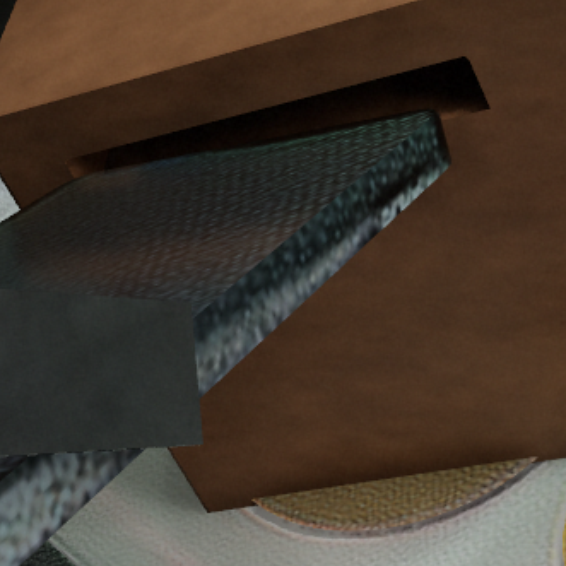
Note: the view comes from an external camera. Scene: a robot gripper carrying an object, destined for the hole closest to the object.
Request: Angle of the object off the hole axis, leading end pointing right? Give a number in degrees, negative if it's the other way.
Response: +19.2

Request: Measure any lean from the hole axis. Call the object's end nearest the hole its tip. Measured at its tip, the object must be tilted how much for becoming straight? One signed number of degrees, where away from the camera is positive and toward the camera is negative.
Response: -16.2°

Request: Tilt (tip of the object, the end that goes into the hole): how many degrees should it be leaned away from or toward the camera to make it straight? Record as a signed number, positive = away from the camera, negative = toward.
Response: -16.2°

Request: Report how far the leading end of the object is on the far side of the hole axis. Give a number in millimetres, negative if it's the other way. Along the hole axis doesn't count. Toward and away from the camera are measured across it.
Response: -0.5

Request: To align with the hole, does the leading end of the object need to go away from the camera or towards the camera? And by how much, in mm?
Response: Away, 0.5 mm

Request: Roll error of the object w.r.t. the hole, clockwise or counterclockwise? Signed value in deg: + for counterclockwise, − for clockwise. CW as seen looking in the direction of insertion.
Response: -0.1
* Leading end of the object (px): [260, 164]
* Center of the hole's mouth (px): [267, 135]
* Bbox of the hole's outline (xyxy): [63, 55, 490, 206]
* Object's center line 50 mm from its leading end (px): [131, 257]
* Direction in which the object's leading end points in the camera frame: [0.52, -0.32, 0.79]
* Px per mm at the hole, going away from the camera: 4.3
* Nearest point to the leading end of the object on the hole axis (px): [260, 166]
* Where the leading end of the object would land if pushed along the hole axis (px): [267, 133]
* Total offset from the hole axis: 0.5 mm
